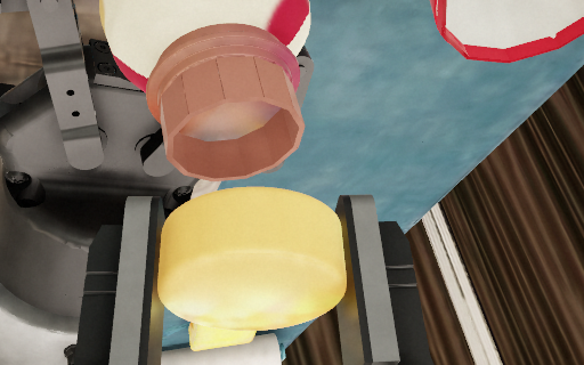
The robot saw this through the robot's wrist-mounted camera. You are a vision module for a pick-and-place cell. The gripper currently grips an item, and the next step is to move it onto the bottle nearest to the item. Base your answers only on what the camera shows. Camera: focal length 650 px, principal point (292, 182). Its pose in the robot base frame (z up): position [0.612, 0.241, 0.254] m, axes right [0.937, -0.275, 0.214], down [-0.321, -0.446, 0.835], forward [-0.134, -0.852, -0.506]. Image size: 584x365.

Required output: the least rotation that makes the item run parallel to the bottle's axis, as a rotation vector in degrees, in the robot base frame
[4, 8, 0]

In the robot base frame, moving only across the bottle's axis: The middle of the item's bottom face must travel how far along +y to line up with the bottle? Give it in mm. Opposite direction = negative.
-0.4

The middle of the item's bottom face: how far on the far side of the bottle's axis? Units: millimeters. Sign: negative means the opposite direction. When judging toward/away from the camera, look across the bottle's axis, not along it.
-0.4

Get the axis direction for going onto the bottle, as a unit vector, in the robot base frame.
[0.00, 0.00, -1.00]

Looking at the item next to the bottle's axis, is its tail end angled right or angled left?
Left

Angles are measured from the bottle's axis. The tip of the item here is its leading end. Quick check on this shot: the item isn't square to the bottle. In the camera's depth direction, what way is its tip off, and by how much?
Away from the camera, 2°

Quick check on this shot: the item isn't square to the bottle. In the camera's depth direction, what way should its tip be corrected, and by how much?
Toward the camera, 2°

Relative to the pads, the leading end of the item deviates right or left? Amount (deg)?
0°
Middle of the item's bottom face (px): (253, 228)
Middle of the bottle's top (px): (236, 143)
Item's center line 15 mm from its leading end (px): (255, 292)
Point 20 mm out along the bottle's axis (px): (251, 216)
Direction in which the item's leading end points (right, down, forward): [-0.06, -0.84, 0.55]
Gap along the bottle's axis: 23.1 mm
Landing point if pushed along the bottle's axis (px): (235, 142)
